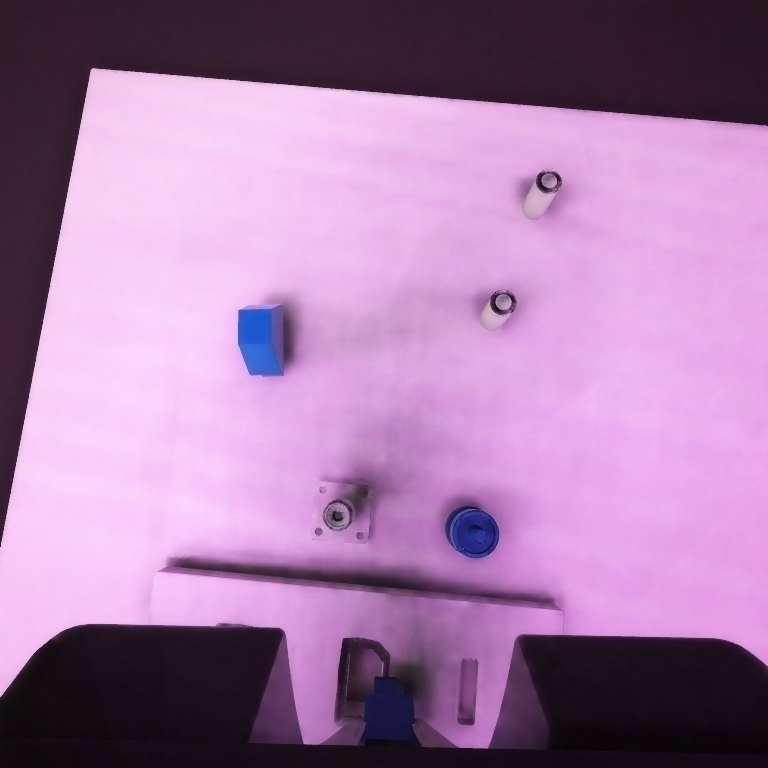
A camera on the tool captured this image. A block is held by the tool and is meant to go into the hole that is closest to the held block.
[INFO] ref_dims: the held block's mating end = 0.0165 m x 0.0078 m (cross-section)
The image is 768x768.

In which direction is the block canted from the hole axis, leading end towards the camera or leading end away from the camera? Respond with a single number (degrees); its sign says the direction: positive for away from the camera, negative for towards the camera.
-15
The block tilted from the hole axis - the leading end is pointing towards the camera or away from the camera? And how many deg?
15° towards
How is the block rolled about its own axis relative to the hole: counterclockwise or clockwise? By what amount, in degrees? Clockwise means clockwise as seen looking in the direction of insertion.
4° counterclockwise
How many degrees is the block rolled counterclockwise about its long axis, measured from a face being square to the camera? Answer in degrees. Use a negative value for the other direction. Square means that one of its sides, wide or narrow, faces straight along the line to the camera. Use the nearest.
-1
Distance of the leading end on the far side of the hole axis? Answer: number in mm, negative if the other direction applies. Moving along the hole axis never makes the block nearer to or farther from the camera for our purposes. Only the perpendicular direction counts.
+4.2
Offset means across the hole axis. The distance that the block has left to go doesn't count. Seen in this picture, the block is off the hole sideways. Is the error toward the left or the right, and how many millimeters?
Toward the right, 6.8 mm
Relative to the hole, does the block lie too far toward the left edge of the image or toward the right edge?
It lies too far toward the right edge.
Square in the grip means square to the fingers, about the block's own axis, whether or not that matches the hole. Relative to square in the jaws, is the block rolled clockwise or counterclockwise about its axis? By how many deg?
1° clockwise
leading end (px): x=388, y=705
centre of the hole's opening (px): x=364, y=683
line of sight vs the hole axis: 18°
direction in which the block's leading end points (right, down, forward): [0.01, -0.10, 0.99]
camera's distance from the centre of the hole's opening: 18.1 cm
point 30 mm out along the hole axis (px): x=359, y=730
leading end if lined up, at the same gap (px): x=363, y=688
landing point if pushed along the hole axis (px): x=388, y=700
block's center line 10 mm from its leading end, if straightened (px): x=388, y=721
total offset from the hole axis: 8.0 mm
